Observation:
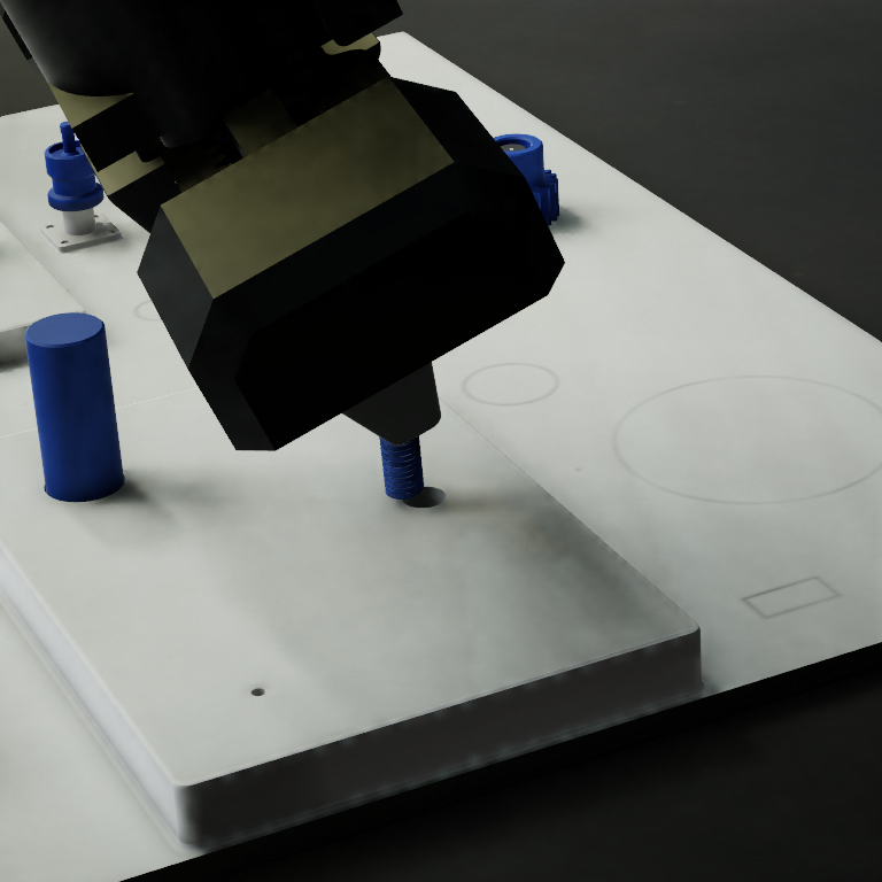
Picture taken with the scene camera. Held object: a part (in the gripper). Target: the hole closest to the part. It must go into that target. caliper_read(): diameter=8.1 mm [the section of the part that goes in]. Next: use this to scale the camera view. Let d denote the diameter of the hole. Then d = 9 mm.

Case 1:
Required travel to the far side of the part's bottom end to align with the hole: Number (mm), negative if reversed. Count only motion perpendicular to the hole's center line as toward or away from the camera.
-0.2
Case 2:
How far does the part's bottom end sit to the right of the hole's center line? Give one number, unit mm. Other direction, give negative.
-3.9
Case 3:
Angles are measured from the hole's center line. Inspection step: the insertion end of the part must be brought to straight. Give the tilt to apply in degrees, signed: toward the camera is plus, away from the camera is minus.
6°
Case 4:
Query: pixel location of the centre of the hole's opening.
(424, 496)
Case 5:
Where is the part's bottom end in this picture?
(404, 488)
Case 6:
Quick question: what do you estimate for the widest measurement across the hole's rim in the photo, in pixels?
44
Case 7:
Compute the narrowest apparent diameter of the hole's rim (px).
20
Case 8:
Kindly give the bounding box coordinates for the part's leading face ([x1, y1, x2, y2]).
[385, 477, 424, 499]
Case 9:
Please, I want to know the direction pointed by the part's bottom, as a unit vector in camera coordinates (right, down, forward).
[0.08, 0.83, 0.55]
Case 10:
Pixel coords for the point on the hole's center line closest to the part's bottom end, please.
(423, 487)
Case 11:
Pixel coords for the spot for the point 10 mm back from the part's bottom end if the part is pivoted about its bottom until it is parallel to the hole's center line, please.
(401, 445)
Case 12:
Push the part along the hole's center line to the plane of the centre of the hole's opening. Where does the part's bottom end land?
(405, 497)
